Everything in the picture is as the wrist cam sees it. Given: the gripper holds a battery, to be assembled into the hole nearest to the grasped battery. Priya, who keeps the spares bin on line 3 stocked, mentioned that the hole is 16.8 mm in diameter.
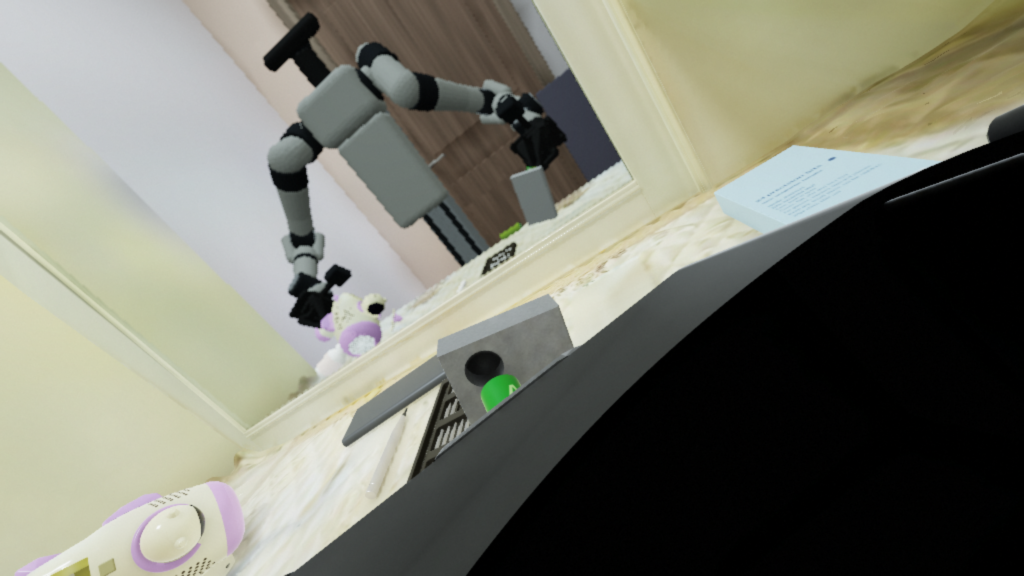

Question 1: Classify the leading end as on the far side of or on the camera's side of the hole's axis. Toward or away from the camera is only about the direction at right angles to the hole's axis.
camera's side

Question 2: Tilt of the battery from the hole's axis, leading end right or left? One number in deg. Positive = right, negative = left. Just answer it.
-10

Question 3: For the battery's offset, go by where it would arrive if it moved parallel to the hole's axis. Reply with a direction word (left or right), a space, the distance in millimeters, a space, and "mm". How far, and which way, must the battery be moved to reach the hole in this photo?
left 3.7 mm

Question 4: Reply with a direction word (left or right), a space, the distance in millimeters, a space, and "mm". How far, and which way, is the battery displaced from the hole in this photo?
right 3.7 mm

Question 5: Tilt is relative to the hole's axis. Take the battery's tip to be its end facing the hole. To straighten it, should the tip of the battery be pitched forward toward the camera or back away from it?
The tip should be pitched back away from the camera.

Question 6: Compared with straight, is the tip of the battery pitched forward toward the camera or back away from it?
The tip is pitched forward toward the camera.
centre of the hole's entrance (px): x=484, y=368
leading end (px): x=498, y=387
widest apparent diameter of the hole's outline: 40 px
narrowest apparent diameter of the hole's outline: 36 px
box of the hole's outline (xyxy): [464, 350, 504, 386]
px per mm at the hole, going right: 2.4
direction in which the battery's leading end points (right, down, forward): [-0.37, -0.48, 0.79]
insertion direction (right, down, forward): [-0.16, -0.26, 0.95]
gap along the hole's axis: 29.8 mm
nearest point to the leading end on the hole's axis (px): x=492, y=408
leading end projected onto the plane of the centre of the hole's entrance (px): x=489, y=351
